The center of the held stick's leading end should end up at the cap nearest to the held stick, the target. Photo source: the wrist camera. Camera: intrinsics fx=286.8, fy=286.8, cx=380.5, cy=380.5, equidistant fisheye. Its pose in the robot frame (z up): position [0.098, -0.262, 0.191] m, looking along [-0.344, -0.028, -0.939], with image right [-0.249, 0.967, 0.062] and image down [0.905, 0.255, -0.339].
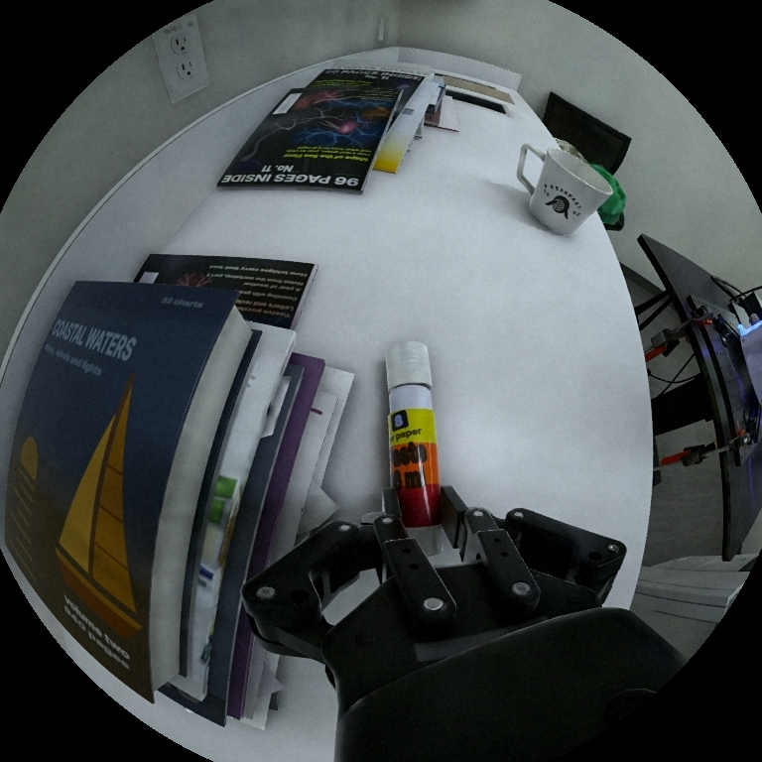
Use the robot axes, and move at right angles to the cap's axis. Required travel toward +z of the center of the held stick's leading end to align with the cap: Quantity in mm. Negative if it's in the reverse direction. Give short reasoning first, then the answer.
Move to the right ≈ 0.5 mm, along [-0.30, 0.93, 0.19]
Move further from the camera ≈ 1.5 mm, along [-0.06, 0.18, -0.98]
z: 0.5 × 0.19 + 1.5 × -0.98 = -1.4 mm
Final answer: -1.4
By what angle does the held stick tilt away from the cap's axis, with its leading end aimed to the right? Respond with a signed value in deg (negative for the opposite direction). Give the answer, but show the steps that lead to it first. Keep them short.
Leading end at (409, 391)
50 mm back along its center line: (414, 469)
If it were straight, that would be at (416, 469)
The difference has a component of 2.0 px to the left
At about 1.65 px/mm, that's 2.0 / 1.65 = 1.2 mm
Its tail end leans asin(1.2 / 50) = 1° that way, so its leading end points to the right
Final answer: 1
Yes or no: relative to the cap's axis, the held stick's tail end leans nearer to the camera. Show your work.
If it were straight, the held stick would be seen about 73° from end-on
It's seen about 70° from end-on
Its tail end leans 73 - 70 = 3° nearer to the camera, so its leading end points further from the camera
Final answer: yes
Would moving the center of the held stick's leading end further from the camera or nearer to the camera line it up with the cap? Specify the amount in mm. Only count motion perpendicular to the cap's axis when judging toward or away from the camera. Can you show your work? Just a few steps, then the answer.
Leading end at (409, 391), cap at (410, 390)
Gap along the axis ≈ 1.3 mm
Pushed straight in, it lands at (409, 389)
Its miss has a component of 0.7 px nearer to the camera
Scale that way ≈ 0.46 px/mm
Offset = 0.7 / 0.46 = 1.5 mm
Final answer: 1.5 mm further
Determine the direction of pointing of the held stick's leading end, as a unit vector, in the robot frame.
[-0.96, -0.27, -0.05]
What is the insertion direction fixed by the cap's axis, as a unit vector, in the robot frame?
[-0.95, -0.31, 0.00]
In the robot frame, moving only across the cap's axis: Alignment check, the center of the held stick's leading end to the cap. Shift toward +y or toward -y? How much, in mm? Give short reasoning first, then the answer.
Move to the right ≈ 0.5 mm, along [-0.30, 0.93, 0.19]
Move further from the camera ≈ 1.5 mm, along [-0.06, 0.18, -0.98]
y: 0.5 × 0.93 + 1.5 × 0.18 = 0.7 mm
Final answer: 0.7 mm +y
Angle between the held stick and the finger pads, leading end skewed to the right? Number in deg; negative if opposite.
-1
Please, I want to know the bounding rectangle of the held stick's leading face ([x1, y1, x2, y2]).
[391, 384, 428, 397]
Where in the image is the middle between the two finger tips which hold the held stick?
(416, 501)
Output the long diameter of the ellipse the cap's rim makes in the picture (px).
41
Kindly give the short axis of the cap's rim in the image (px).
12
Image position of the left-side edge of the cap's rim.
(389, 392)
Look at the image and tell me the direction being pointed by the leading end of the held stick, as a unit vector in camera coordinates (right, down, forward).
[-0.03, -0.92, 0.39]
